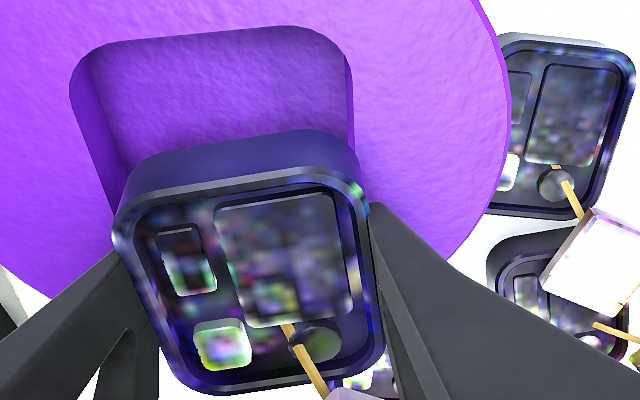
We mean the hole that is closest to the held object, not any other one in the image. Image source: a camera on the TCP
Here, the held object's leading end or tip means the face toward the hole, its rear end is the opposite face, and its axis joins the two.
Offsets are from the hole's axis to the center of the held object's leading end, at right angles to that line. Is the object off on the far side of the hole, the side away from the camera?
Yes

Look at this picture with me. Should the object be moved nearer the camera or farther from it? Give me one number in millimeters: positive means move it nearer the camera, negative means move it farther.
+15.9 mm

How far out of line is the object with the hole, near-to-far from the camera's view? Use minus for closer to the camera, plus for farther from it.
+15.9 mm

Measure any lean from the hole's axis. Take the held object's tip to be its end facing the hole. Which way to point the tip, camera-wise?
Toward the camera.

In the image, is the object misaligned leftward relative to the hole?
No

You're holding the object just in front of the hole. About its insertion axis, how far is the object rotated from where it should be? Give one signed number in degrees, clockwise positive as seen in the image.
-4°

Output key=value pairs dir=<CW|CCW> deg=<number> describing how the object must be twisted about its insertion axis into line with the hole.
dir=CW deg=4
